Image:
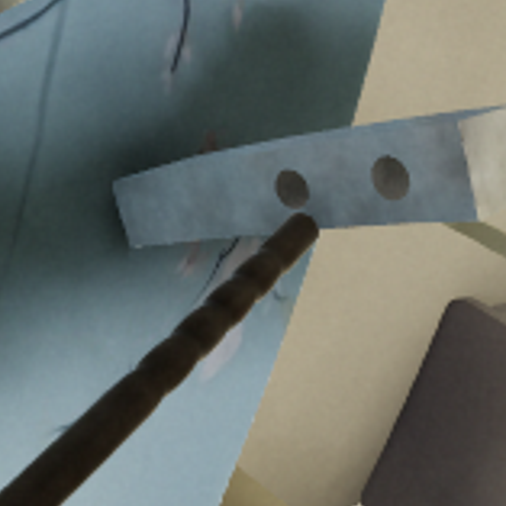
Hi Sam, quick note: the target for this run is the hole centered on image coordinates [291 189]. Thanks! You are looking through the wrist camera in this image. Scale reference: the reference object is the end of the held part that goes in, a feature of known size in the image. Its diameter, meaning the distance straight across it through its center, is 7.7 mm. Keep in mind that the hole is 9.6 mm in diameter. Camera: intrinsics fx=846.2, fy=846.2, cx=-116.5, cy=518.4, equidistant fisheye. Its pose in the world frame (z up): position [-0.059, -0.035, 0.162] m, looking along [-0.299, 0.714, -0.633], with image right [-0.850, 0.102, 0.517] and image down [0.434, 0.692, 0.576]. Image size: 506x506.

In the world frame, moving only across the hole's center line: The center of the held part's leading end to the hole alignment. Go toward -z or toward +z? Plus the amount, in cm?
-z, 1.31 cm
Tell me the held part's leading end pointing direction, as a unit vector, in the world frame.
[-0.97, -0.11, -0.20]
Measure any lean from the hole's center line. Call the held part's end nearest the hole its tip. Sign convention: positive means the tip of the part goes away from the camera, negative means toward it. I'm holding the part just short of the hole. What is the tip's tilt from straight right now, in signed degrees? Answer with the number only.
5
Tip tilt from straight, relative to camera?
5° away from the camera.
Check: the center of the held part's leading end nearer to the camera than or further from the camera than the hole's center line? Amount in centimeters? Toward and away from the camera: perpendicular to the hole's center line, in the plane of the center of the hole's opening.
Nearer, 0.98 cm
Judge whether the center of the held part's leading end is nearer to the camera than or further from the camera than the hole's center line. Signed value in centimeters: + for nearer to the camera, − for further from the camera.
0.98
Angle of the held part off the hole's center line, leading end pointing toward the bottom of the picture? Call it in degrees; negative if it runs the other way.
-13
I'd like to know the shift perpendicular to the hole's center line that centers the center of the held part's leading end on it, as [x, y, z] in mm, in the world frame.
[0.0, -0.5, -13.1]
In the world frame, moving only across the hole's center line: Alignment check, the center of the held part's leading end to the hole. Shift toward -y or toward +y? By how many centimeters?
-y, 0.05 cm
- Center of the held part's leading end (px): (304, 227)
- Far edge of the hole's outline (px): (277, 195)
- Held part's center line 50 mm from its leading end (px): (187, 344)
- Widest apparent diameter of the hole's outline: 42 px
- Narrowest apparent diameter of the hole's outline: 31 px
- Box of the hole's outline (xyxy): [275, 169, 308, 209]
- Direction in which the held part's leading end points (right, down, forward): [0.71, -0.62, 0.34]
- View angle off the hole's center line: 38°
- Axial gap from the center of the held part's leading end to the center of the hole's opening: 1.34 cm
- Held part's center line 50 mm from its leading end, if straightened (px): (144, 294)
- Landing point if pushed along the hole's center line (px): (337, 213)
